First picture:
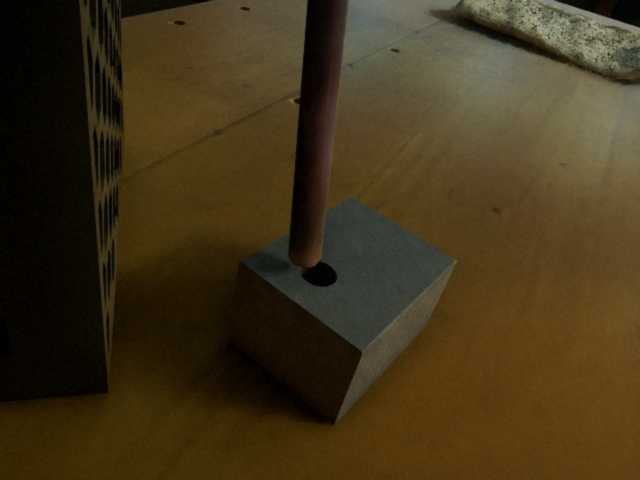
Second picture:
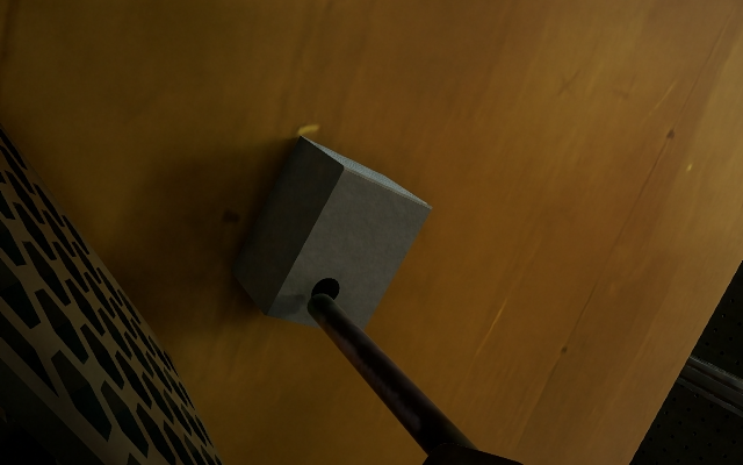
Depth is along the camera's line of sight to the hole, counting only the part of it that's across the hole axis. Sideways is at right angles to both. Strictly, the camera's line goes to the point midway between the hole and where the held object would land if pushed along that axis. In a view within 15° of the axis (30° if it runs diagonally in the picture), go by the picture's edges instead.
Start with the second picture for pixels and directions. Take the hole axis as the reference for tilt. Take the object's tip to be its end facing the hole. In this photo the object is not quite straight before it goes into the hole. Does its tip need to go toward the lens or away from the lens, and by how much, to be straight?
Toward the lens, 14°
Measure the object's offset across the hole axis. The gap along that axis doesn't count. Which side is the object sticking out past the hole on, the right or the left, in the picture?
left
